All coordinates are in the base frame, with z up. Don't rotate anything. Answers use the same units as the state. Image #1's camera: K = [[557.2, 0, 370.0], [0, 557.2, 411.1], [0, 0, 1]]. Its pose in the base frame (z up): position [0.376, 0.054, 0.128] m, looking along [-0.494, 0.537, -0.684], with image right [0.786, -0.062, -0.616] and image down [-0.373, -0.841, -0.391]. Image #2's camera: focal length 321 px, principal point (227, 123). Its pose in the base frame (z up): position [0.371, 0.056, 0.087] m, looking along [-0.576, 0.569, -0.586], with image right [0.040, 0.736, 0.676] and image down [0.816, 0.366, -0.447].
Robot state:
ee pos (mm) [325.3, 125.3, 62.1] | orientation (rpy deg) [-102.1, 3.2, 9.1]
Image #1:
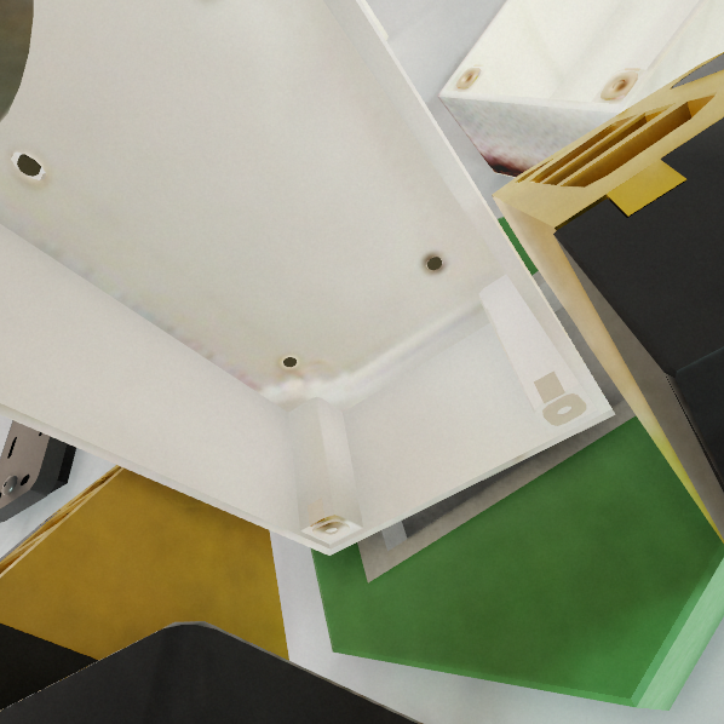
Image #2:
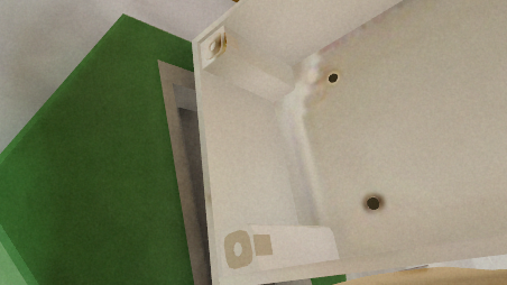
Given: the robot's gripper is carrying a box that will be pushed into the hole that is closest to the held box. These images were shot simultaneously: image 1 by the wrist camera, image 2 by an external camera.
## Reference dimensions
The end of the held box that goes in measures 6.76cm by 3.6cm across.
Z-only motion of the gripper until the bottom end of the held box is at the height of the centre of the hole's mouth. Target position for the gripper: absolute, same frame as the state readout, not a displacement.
[325.3, 125.3, 51.9]
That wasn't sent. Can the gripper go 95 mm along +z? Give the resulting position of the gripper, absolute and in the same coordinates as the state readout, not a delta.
[325.3, 125.3, 157.1]
